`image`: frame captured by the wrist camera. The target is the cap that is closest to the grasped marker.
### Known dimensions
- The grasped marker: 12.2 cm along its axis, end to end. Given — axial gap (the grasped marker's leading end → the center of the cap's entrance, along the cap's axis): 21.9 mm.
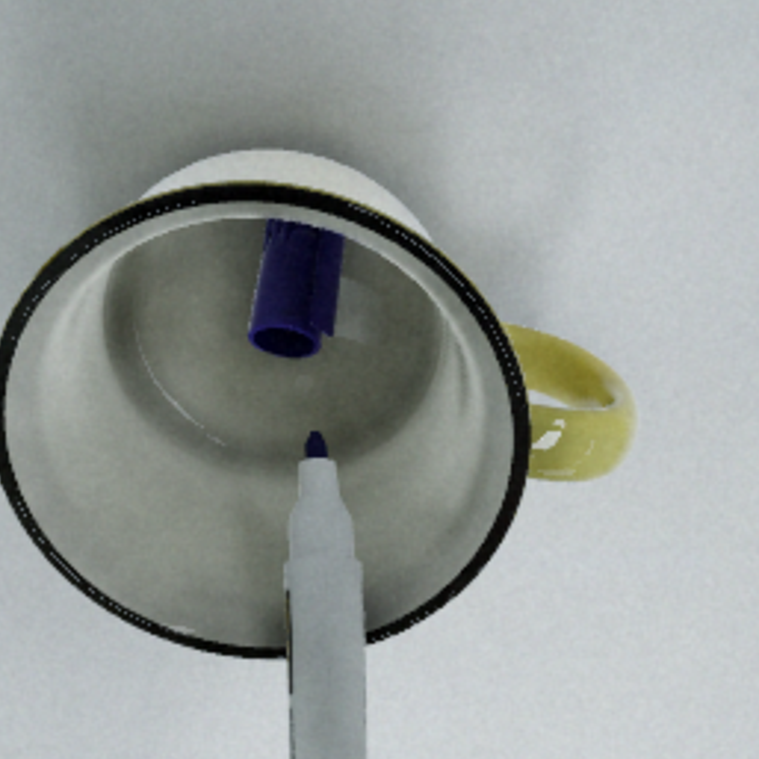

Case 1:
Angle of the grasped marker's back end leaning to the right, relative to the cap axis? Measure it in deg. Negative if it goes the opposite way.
11
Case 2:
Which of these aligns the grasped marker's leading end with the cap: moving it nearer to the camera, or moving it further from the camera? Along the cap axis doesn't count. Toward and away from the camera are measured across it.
Further
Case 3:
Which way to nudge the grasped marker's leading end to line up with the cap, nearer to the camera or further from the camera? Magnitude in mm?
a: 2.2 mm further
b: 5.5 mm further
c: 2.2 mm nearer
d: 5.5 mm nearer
b
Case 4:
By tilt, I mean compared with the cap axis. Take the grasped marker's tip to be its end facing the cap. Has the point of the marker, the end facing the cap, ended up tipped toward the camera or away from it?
Away from it
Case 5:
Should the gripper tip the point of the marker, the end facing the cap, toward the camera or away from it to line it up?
Toward the camera
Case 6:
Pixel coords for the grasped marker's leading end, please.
(314, 430)
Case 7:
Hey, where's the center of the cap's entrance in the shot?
(284, 342)
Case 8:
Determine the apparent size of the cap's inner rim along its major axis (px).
63 px
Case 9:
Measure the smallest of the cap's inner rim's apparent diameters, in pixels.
27 px
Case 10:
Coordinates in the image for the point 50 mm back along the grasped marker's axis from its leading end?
(326, 674)
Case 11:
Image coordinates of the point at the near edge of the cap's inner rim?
(285, 328)
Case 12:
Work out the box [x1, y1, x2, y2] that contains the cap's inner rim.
[252, 327, 315, 356]
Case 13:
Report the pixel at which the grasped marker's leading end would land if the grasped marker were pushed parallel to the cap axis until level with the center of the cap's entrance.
(328, 338)
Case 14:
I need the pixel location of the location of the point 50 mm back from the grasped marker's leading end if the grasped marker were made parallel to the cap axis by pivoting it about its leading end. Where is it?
(275, 671)
